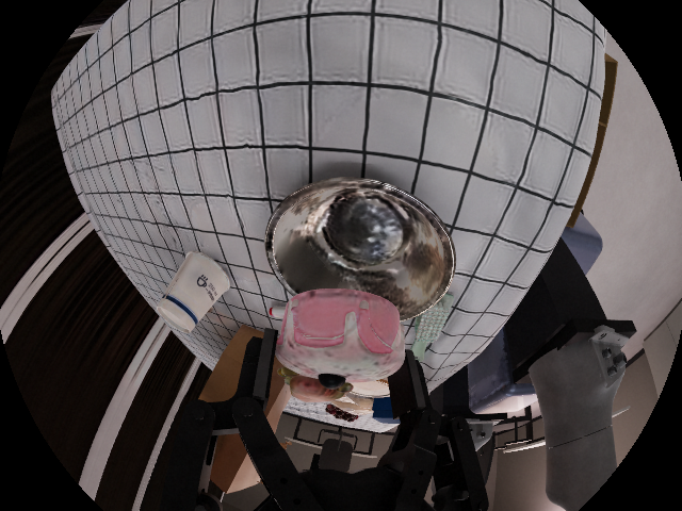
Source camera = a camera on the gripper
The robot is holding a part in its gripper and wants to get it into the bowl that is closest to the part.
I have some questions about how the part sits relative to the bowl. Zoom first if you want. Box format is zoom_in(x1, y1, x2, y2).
zoom_in(130, 150, 490, 510)
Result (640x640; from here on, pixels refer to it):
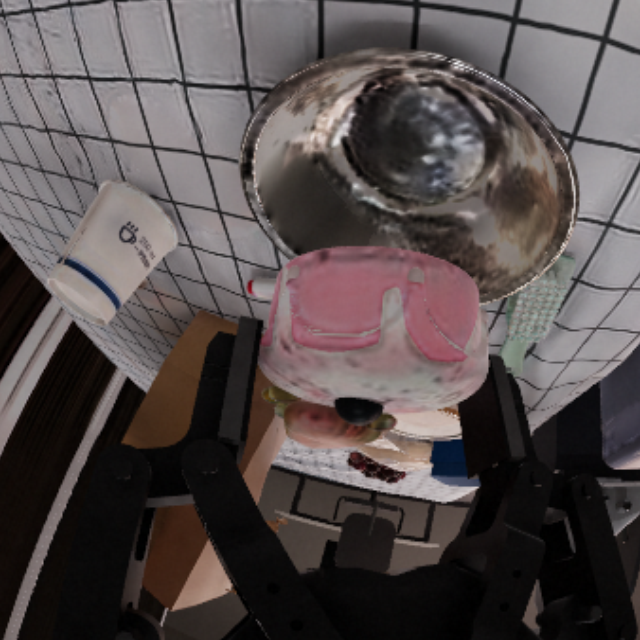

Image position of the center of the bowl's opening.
[400, 215]

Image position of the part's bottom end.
[381, 287]

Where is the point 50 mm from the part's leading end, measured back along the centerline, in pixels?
[368, 440]

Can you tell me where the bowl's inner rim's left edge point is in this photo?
[247, 178]

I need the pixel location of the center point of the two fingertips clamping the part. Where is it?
[370, 354]

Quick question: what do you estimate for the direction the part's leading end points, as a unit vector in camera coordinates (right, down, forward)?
[0.08, -0.82, 0.57]

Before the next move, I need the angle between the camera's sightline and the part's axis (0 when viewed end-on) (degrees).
69°

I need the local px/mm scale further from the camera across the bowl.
1.8

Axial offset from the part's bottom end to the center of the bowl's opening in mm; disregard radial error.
34 mm

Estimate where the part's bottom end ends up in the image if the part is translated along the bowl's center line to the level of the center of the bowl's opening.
[398, 215]

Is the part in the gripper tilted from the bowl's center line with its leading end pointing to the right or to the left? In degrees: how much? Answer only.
left, 9°

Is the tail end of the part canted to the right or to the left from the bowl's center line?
right

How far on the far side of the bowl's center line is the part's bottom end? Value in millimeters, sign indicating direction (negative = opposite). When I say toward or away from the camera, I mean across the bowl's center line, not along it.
0

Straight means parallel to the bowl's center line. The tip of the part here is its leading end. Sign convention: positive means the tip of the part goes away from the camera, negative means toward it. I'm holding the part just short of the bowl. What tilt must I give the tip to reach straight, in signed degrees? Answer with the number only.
13

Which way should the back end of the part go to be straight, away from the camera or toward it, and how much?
Toward the camera, 13 degrees.
